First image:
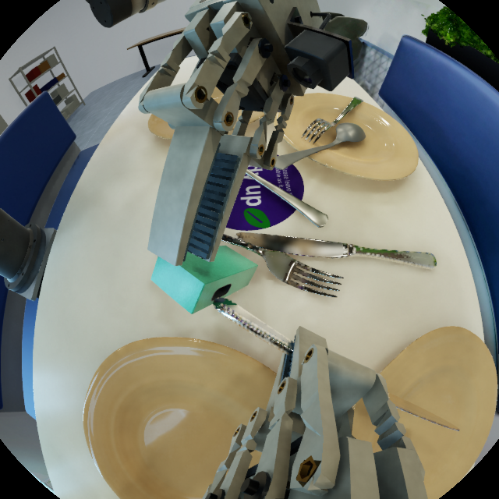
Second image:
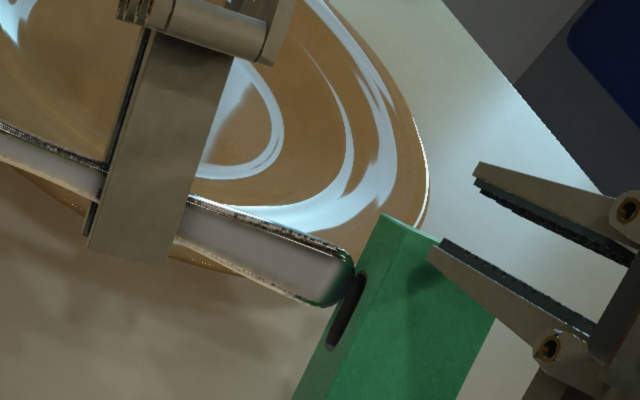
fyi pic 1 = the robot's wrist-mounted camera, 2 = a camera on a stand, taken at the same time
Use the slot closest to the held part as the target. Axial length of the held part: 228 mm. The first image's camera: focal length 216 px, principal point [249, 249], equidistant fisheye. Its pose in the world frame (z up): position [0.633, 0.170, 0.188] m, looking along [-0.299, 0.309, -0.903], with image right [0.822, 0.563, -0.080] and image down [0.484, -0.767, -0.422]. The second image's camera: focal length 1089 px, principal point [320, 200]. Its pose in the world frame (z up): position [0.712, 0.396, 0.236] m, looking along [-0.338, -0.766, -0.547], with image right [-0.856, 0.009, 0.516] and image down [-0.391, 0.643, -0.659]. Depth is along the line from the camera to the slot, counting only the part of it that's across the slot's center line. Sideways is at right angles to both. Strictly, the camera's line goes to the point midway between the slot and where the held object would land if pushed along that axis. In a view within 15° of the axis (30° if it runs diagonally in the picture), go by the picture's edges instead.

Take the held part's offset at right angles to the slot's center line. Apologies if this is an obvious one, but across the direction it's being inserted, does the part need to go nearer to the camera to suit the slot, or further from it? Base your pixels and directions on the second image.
nearer
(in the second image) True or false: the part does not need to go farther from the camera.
True
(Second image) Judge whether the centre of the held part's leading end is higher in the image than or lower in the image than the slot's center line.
Higher
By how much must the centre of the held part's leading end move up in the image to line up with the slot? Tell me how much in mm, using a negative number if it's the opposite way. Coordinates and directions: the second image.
-6.6
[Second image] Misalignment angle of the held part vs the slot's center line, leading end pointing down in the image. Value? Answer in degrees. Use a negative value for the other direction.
0
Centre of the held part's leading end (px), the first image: [216, 299]
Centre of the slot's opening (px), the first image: [222, 291]
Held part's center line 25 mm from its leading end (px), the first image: [248, 321]
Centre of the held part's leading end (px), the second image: [348, 286]
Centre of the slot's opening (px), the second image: [346, 311]
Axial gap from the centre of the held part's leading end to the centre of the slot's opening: 0.9 mm
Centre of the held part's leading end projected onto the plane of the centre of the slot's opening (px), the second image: [351, 287]
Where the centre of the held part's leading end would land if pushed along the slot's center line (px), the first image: [215, 298]
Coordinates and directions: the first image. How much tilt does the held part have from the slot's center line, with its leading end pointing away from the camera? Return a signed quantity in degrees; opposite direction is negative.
0
